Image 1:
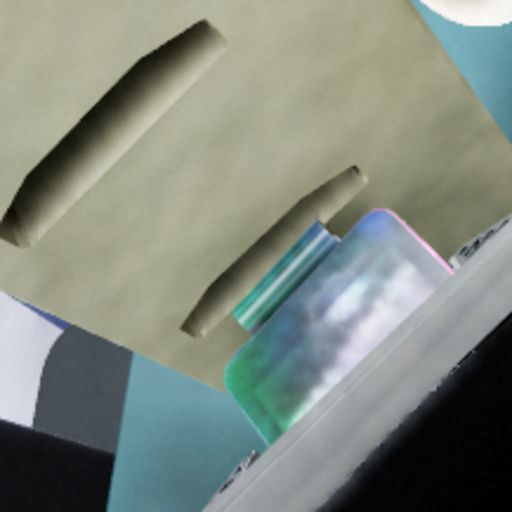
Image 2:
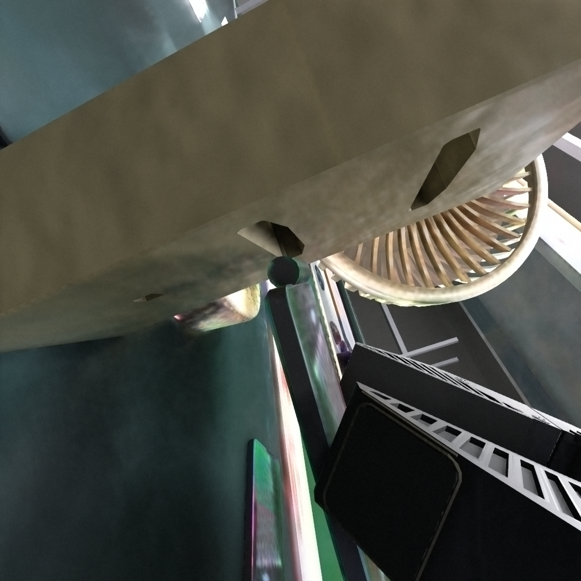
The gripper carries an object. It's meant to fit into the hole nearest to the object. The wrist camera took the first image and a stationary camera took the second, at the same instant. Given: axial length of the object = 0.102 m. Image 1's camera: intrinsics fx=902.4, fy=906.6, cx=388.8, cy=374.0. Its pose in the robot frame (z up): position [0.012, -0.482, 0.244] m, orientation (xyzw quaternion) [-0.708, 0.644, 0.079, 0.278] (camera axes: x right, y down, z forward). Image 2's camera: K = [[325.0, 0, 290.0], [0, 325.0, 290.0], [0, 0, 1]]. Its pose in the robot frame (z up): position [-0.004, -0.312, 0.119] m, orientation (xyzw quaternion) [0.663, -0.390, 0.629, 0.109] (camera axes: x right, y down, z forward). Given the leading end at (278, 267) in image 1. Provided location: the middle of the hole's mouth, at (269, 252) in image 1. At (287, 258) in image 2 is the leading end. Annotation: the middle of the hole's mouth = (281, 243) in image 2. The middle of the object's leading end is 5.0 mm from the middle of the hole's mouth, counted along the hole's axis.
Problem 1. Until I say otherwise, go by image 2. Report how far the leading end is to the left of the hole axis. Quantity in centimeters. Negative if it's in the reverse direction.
-0.02
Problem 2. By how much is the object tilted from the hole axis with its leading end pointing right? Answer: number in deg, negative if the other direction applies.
+4
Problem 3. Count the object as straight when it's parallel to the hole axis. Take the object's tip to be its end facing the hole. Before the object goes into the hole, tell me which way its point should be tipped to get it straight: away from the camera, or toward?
Away
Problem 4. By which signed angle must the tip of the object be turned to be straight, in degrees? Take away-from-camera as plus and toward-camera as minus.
+6°
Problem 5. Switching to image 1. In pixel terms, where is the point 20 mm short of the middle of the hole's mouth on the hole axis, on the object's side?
(310, 316)
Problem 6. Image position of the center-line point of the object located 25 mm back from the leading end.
(346, 344)
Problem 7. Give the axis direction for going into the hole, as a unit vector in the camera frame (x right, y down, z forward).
[-0.48, -0.70, 0.52]
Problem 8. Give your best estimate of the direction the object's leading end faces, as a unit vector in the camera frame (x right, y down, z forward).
[-0.59, -0.66, 0.47]
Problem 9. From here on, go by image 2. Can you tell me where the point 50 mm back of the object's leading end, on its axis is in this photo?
(333, 416)
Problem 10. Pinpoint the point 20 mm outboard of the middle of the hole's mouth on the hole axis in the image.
(303, 305)
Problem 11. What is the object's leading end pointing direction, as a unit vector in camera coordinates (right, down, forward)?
[-0.28, -0.96, 0.00]
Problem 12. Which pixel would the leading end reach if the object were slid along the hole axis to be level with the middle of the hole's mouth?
(282, 243)
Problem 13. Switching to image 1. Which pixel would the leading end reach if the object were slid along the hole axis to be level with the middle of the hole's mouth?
(269, 251)
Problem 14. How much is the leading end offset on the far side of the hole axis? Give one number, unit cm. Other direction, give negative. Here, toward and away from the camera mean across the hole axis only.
-0.02
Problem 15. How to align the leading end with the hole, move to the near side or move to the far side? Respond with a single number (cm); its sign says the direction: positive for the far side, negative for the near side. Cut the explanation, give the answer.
+0.02
